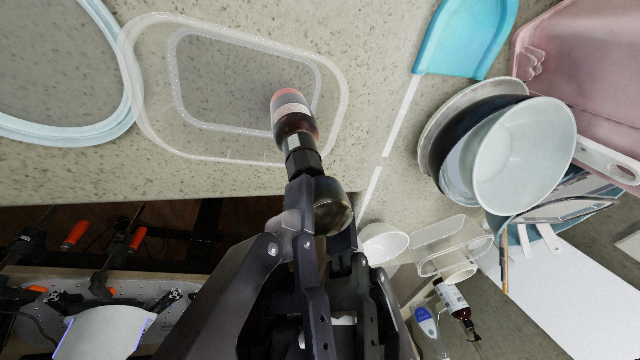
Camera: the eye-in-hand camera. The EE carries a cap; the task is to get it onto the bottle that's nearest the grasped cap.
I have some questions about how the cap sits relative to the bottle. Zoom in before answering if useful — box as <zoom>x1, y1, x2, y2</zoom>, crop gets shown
<zoom>270, 140, 370, 240</zoom>
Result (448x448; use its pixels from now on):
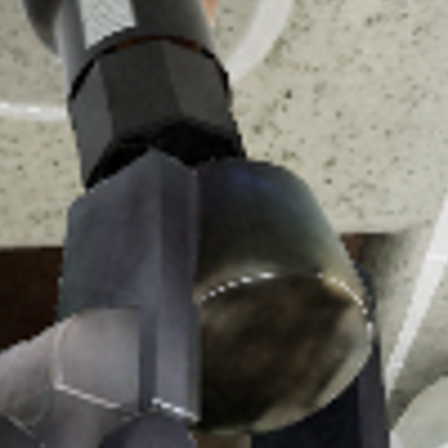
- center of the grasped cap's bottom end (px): [218, 243]
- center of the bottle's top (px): [171, 183]
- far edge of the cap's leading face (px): [237, 314]
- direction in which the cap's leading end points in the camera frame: [-0.26, -0.59, 0.76]
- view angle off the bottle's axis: 42°
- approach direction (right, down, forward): [-0.21, -0.64, 0.74]
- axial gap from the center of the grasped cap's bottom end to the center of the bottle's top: 11.9 mm
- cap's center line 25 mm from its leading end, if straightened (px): [256, 370]
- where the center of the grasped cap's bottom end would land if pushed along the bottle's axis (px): [204, 193]
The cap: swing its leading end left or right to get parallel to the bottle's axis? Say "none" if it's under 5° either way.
none
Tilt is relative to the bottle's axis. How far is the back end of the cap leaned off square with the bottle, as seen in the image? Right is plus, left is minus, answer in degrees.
4°
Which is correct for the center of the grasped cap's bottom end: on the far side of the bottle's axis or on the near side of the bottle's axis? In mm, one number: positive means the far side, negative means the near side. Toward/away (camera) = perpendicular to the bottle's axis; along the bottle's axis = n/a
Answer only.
4.1
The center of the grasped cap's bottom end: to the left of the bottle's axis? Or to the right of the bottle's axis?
right
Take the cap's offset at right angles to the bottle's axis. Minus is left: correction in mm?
-4.7 mm
